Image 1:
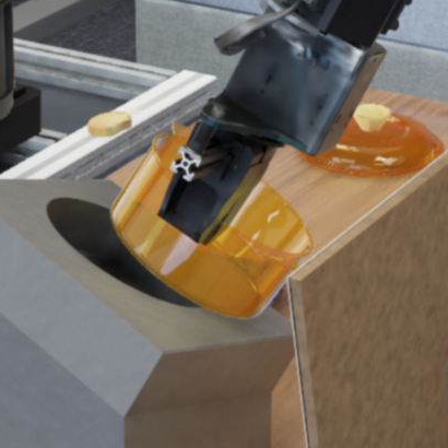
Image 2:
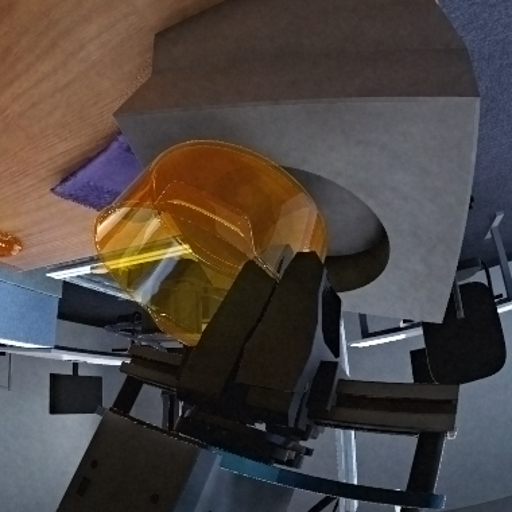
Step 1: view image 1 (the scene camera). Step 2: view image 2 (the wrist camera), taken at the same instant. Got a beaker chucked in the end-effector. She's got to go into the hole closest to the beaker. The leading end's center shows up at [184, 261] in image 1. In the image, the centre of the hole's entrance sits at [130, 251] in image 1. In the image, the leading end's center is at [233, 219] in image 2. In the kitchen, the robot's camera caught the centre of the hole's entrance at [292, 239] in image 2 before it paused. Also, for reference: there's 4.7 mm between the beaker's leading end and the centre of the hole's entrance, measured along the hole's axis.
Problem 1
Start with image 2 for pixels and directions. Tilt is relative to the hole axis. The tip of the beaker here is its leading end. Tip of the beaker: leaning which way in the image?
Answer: Right
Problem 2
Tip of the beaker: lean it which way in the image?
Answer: Left
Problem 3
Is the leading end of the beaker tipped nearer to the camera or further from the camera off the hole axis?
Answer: Further
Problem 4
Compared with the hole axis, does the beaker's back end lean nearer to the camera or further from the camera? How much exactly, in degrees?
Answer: Nearer, 4.4 degrees
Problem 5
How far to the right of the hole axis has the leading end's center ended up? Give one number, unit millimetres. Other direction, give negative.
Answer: -26
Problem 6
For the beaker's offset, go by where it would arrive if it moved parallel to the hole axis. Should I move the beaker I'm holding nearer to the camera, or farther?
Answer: I should move it farther.
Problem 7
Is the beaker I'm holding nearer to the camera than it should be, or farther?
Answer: It's nearer than it should be.
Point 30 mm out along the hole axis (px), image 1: [164, 194]
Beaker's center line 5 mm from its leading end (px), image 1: [191, 252]
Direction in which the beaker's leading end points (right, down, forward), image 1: [-0.56, 0.77, 0.31]
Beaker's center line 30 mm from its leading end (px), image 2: [200, 275]
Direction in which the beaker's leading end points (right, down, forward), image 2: [0.45, -0.62, 0.64]
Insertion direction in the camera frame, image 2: [0.42, -0.69, 0.59]
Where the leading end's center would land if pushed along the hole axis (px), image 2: [237, 211]
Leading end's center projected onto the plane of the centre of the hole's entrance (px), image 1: [179, 270]
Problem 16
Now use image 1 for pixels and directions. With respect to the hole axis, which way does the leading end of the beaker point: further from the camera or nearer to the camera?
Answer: Further
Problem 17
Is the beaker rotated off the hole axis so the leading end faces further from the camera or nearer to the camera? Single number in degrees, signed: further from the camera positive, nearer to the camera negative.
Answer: 2.2
